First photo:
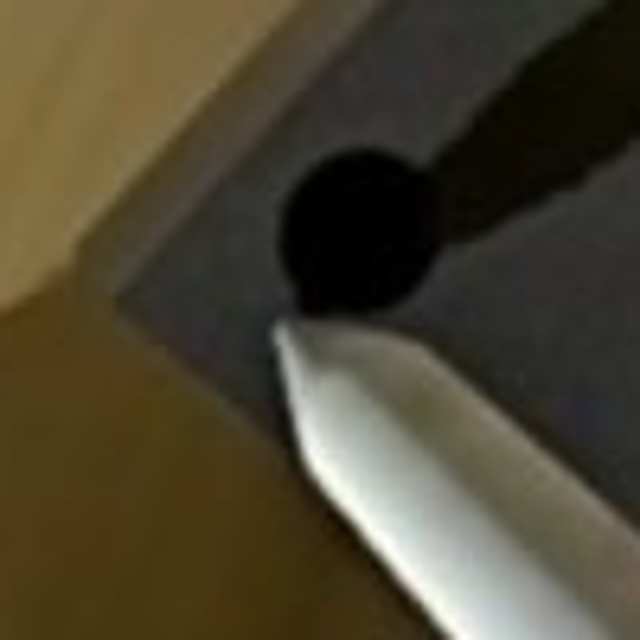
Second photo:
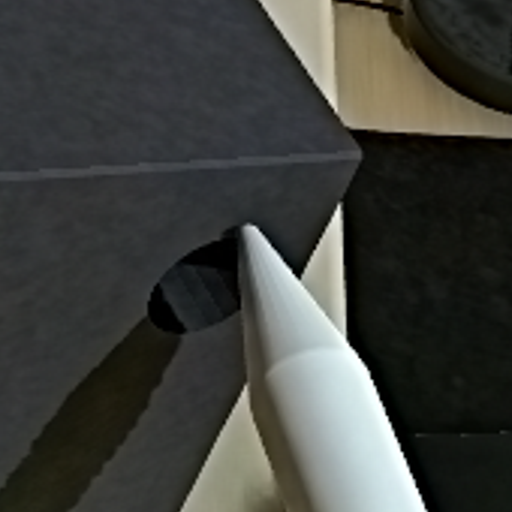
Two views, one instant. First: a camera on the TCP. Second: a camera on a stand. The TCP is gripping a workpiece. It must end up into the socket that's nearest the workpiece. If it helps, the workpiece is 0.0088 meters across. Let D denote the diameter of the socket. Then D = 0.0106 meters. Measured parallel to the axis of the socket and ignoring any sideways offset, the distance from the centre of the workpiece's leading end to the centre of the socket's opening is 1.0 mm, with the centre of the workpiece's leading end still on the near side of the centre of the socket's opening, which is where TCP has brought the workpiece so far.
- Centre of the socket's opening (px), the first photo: [362, 232]
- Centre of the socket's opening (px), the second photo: [209, 286]
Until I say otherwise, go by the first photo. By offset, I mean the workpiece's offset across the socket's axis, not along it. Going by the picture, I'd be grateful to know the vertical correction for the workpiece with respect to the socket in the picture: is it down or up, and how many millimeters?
Up, 5.5 mm
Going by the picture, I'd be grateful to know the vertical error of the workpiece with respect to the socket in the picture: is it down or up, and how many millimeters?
Down, 5.5 mm
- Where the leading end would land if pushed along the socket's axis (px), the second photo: [239, 220]
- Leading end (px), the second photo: [245, 229]
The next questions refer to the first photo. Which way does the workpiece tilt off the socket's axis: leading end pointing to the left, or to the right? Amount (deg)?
8° left
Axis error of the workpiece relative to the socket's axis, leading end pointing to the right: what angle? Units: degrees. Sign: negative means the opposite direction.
-8
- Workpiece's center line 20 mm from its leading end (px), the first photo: [395, 435]
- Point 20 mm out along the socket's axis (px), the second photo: [326, 478]
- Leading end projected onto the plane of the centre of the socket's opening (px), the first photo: [285, 324]
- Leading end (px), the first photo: [288, 326]
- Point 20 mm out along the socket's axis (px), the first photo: [430, 270]
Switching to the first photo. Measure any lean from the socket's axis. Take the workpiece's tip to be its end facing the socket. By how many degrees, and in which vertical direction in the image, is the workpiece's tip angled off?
9° up
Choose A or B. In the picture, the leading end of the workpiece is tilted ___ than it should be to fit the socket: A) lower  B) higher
B
